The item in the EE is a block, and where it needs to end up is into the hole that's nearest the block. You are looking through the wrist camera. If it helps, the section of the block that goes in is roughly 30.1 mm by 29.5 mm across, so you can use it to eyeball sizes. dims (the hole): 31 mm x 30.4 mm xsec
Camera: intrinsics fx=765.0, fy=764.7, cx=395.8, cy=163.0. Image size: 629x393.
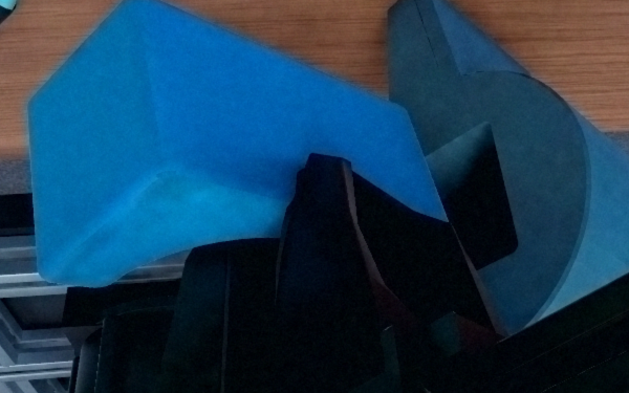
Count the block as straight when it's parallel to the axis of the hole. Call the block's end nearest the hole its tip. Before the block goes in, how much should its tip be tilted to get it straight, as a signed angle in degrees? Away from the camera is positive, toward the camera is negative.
-9°
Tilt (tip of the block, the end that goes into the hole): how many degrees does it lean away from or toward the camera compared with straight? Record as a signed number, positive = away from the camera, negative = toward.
9°
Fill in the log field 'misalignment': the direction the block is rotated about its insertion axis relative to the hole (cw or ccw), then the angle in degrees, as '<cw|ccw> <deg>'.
ccw 5
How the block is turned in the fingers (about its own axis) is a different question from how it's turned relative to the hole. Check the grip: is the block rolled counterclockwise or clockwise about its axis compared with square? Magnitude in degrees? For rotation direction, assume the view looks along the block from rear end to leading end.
0 deg
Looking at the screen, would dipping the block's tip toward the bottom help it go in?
Yes
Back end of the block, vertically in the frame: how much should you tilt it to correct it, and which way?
7°, up
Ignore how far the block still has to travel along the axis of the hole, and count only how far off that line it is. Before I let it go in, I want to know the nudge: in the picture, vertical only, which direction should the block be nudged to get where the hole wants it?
Up
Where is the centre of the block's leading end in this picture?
(375, 212)
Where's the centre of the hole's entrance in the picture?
(441, 213)
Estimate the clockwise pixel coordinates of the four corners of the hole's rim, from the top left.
(378, 184), (489, 118), (519, 249), (393, 311)
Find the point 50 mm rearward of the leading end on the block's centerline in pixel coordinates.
(147, 142)
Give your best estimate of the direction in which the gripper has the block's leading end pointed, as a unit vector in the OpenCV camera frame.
[0.61, 0.24, 0.76]
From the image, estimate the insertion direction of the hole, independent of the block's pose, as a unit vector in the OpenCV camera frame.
[0.65, 0.39, 0.65]
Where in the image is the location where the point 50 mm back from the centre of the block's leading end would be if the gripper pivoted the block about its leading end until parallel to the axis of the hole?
(144, 90)
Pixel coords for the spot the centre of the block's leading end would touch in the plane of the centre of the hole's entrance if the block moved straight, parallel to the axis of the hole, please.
(428, 240)
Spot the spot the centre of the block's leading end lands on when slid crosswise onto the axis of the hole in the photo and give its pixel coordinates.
(390, 184)
